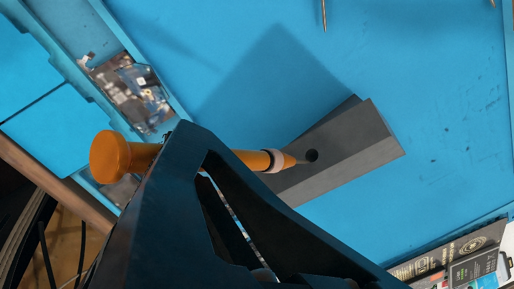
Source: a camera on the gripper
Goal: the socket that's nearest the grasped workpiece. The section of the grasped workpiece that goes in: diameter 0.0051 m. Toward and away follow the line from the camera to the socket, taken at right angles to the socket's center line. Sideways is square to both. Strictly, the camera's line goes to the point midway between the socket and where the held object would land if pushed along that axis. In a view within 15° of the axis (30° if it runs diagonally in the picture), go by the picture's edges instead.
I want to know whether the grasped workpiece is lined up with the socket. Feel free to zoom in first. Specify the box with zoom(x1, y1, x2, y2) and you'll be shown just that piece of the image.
zoom(250, 110, 350, 210)
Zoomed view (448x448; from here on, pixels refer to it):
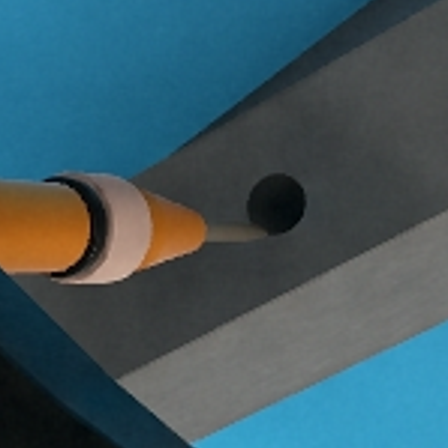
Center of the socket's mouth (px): [276, 204]
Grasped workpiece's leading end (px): [264, 232]
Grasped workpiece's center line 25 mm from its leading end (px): [154, 229]
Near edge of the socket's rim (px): [302, 216]
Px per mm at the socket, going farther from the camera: 7.8
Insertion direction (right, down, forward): [0.53, 0.23, 0.81]
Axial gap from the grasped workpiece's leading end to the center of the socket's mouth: 1.8 mm
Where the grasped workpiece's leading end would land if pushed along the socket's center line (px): [271, 235]
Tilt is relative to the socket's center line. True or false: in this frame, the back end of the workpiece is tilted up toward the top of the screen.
False
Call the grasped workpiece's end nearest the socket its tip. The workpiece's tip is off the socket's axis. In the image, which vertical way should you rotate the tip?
Down
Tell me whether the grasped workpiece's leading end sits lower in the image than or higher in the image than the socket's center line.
Lower
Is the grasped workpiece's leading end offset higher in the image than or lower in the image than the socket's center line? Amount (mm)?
3.5 mm lower
